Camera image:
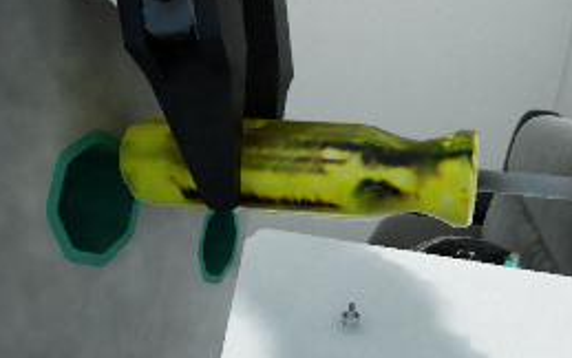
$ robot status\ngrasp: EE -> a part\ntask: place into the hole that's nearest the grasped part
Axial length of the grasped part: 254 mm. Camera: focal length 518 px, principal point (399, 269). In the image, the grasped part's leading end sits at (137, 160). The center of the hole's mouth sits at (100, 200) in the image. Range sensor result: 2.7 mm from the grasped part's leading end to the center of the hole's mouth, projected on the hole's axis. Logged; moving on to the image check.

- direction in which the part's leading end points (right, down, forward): [-0.99, -0.09, 0.11]
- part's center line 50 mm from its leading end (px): (329, 174)

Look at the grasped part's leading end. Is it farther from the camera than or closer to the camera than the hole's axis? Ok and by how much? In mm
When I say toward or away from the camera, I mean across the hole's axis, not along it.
farther, 8.3 mm

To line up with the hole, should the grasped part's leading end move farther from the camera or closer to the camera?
closer
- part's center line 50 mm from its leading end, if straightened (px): (328, 190)
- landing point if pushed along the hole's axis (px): (127, 158)
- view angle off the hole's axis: 54°
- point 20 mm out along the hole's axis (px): (179, 213)
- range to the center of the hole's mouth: 14.5 cm

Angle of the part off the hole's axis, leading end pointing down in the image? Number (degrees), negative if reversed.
+4
